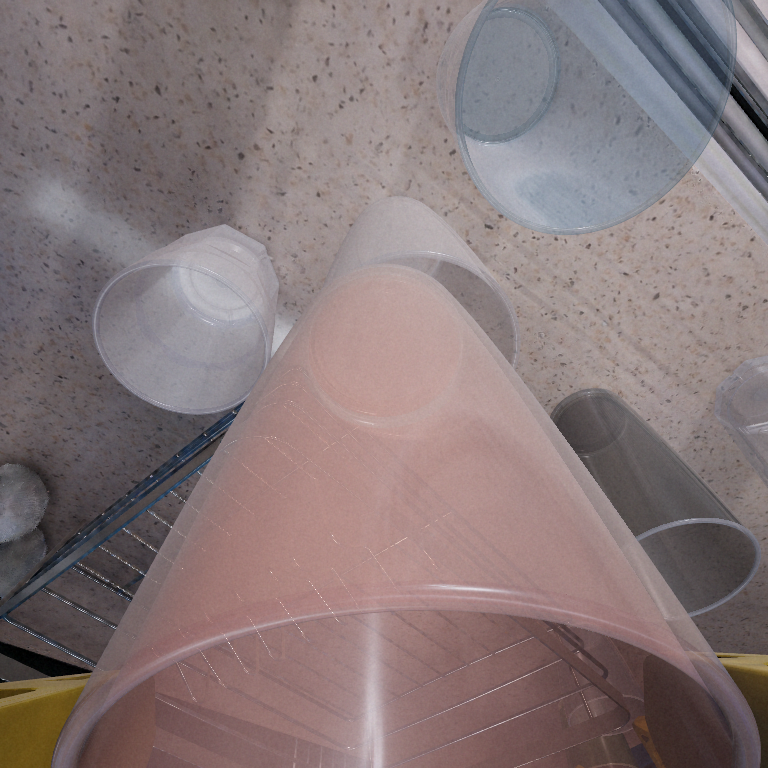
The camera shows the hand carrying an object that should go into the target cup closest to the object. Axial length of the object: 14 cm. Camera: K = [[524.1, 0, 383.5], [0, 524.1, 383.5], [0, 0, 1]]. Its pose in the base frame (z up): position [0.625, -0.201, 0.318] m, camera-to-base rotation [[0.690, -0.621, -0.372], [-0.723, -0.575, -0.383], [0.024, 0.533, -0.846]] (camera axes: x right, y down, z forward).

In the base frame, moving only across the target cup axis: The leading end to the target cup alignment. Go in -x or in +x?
-x
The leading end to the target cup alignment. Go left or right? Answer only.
right
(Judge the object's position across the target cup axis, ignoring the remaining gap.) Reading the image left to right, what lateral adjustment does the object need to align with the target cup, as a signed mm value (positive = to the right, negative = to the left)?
+10.4 mm
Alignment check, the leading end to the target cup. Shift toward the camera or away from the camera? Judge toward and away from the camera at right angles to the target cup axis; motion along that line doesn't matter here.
away
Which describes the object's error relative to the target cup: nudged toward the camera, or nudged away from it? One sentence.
It's nudged toward the camera.
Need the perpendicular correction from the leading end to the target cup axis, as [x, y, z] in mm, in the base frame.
[-0.8, -17.0, 0.0]
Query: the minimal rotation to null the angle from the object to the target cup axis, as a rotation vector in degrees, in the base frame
[2, -2, 0]
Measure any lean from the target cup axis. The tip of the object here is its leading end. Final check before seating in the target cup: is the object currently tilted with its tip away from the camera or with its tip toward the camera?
It is tilted with its tip 3° away from the camera.
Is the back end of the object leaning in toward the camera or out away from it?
toward
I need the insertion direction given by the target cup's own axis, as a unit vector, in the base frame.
[0.00, 0.00, -1.00]
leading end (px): [383, 343]
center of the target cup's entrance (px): [413, 356]
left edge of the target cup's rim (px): [312, 367]
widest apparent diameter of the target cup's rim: 204 px
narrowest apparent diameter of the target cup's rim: 177 px
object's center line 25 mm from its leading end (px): [385, 377]
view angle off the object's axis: 25°
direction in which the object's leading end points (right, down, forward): [-0.02, -0.49, 0.87]
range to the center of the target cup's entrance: 20.4 cm
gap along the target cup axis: 12.0 mm
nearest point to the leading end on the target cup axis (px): [415, 372]
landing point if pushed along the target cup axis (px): [382, 328]
